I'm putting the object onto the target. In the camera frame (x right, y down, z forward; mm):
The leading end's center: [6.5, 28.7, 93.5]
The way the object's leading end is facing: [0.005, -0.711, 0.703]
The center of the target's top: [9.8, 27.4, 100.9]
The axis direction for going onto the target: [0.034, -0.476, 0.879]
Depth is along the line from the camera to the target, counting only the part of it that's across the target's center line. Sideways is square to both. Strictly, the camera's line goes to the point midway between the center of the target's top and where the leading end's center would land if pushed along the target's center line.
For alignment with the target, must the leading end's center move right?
Yes
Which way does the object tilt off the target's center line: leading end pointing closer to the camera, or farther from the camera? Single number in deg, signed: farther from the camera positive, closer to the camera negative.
-17
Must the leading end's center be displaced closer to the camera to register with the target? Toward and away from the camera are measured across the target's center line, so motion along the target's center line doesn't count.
No
